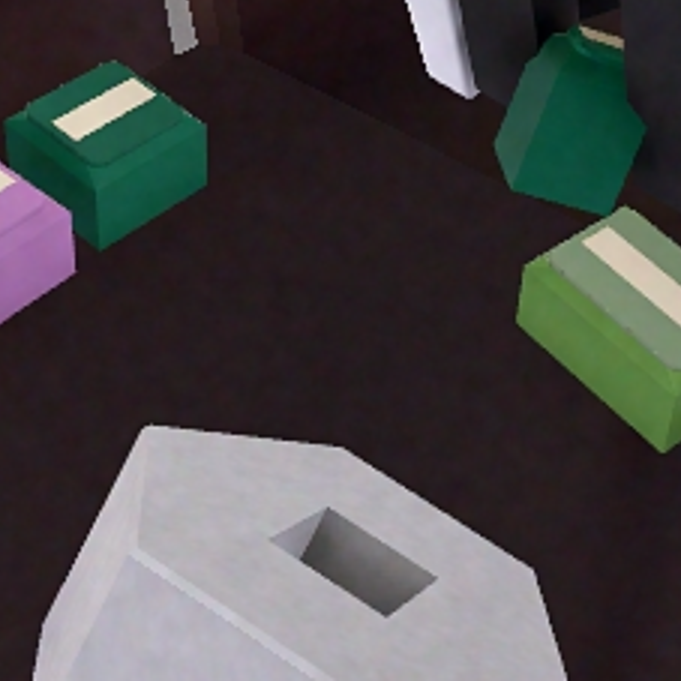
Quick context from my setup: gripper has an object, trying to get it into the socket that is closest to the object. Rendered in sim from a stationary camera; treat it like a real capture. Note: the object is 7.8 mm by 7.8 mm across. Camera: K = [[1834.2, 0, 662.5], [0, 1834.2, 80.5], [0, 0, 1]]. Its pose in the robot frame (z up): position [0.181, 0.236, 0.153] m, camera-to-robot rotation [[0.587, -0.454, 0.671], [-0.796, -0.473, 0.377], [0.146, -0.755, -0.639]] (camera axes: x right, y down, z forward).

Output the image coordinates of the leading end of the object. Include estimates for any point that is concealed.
(550, 180)

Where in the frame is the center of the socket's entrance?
(355, 559)

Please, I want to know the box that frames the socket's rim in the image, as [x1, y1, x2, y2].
[267, 506, 439, 618]

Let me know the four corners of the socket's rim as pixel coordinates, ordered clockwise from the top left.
(267, 539), (327, 506), (439, 578), (386, 618)

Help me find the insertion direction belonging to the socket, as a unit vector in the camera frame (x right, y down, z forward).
[-0.47, 0.88, 0.12]

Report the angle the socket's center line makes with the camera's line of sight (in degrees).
66°

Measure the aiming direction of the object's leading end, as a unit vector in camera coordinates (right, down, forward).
[-0.38, 0.89, 0.27]

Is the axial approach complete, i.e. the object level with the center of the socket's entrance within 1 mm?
No

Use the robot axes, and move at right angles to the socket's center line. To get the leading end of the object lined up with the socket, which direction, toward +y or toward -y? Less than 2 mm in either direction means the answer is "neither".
neither

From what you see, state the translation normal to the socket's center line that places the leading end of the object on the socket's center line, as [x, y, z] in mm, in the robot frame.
[1.4, 0.4, -1.0]

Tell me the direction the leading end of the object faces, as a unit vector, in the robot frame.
[-0.44, -0.02, -0.90]

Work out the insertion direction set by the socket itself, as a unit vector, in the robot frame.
[-0.59, 0.00, -0.81]

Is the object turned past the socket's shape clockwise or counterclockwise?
counterclockwise

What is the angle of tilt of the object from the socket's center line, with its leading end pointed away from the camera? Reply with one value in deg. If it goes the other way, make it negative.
+9

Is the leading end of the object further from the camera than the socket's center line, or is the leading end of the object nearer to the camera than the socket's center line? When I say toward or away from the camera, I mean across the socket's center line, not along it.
Nearer

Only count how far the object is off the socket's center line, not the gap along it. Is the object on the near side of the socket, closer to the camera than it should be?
Yes

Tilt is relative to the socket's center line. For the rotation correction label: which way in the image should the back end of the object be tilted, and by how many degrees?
Right, 5°
